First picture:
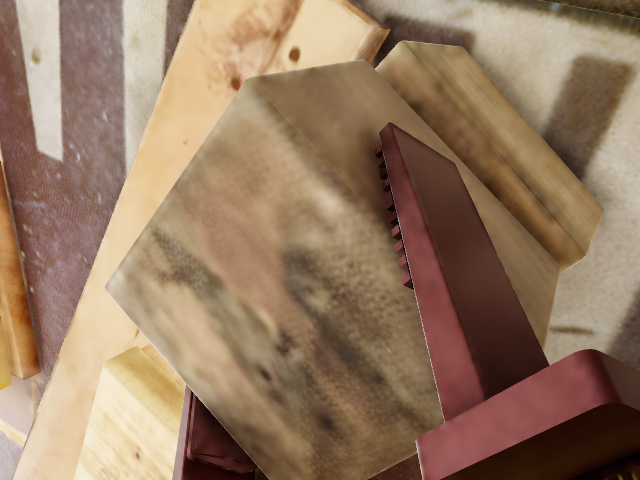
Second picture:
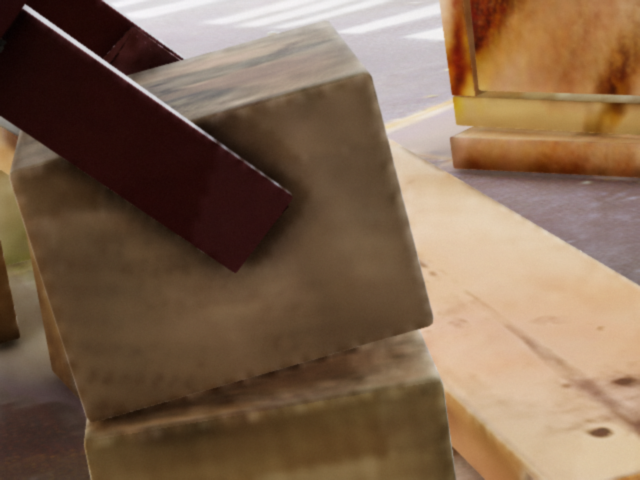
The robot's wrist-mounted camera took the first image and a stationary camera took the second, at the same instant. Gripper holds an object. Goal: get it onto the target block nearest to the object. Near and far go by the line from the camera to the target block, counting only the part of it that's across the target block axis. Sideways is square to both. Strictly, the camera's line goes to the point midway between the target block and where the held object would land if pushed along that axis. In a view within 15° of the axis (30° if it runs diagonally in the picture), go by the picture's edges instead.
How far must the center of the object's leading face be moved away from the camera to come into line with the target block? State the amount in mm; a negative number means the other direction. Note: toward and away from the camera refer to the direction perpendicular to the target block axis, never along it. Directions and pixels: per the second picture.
-6.5

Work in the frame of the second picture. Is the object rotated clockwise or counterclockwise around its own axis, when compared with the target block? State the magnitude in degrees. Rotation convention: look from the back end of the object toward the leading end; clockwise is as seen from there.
counterclockwise, 1°

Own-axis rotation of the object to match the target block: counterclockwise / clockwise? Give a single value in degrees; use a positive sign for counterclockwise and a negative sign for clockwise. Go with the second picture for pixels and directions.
-1

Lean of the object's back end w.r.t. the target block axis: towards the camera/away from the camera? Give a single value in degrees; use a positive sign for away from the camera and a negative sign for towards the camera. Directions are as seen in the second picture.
0

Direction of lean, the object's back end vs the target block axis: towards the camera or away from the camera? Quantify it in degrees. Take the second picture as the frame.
0°

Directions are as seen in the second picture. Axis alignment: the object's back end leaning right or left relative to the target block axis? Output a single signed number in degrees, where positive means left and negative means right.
6

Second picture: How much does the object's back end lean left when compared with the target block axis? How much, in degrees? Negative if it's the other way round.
6
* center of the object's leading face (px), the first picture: (373, 240)
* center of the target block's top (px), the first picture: (393, 225)
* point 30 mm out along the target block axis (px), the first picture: (352, 249)
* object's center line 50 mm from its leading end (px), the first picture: (304, 304)
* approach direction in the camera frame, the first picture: [0.52, -0.26, 0.81]
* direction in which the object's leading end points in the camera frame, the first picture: [0.45, -0.34, 0.83]
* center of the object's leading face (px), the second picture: (250, 322)
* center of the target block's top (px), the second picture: (254, 350)
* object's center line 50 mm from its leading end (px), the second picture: (198, 141)
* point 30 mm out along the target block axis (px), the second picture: (236, 239)
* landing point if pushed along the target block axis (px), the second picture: (253, 342)
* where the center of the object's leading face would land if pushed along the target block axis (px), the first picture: (380, 236)
